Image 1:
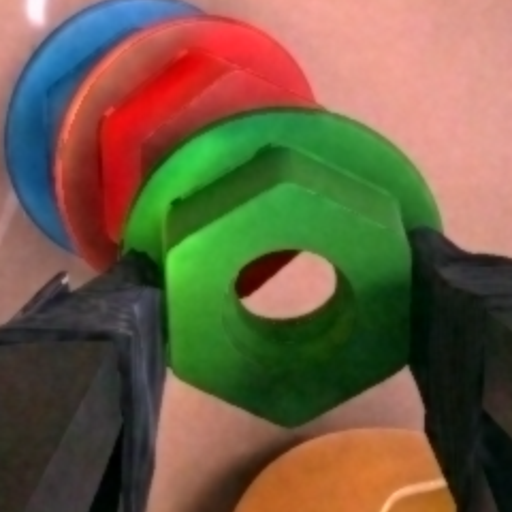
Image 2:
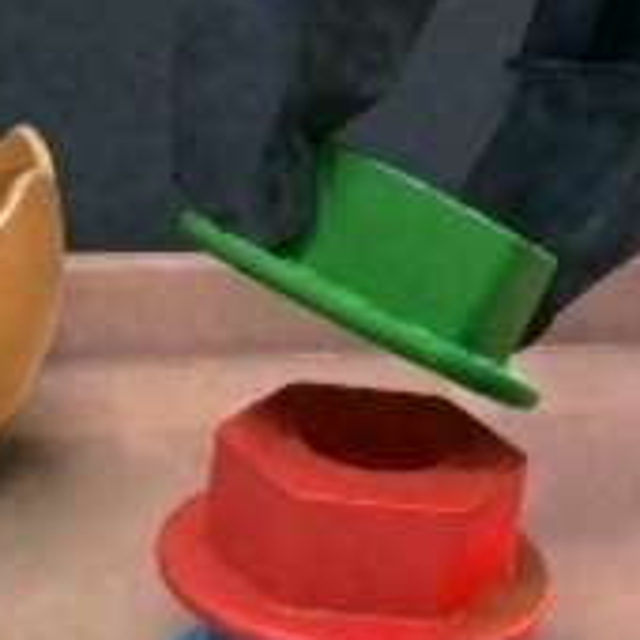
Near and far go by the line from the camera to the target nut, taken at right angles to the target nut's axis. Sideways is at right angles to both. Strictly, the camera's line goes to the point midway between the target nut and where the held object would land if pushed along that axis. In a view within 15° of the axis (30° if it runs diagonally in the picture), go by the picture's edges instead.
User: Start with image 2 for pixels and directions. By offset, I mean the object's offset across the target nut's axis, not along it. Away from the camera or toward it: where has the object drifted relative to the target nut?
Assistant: Away from it
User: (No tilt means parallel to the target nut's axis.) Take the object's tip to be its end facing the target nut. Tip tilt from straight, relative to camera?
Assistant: 18.4° toward the camera.
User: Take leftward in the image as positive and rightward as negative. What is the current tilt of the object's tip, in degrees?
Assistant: 19.4°
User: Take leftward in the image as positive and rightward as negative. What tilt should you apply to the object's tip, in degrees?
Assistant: -19.4°
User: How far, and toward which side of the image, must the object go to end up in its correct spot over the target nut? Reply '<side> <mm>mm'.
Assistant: right 3.2mm
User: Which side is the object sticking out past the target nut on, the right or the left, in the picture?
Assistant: left
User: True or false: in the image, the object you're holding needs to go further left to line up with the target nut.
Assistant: False
